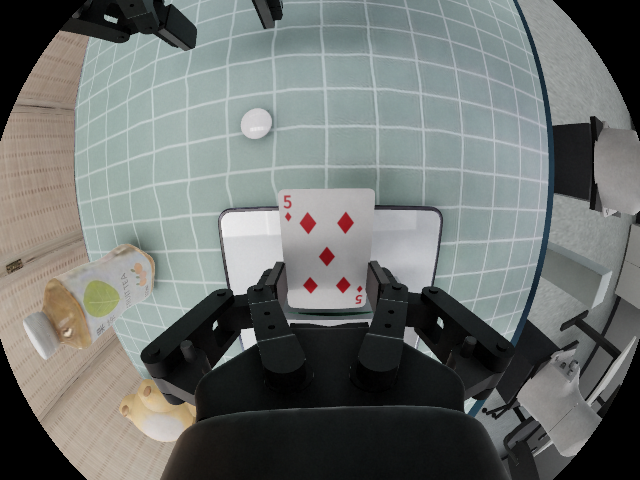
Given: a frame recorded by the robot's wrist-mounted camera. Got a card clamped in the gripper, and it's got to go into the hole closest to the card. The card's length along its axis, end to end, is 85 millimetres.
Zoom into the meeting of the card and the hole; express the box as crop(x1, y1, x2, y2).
crop(230, 110, 450, 330)
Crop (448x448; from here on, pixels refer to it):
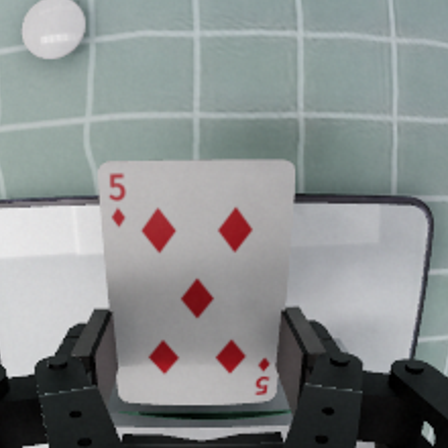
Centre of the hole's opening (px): (215, 416)
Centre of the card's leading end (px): (197, 403)
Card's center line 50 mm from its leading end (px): (197, 275)
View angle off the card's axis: 49°
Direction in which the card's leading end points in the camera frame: [0.01, 0.91, 0.40]
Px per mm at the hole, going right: 2.7
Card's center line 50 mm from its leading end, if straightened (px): (197, 267)
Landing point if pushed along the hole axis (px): (197, 419)

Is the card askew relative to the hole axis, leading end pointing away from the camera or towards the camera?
Away

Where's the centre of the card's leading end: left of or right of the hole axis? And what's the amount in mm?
Left, 7 mm

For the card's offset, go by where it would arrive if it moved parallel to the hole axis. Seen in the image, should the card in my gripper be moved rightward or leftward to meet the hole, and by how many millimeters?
Rightward, 7 mm
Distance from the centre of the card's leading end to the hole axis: 7 mm
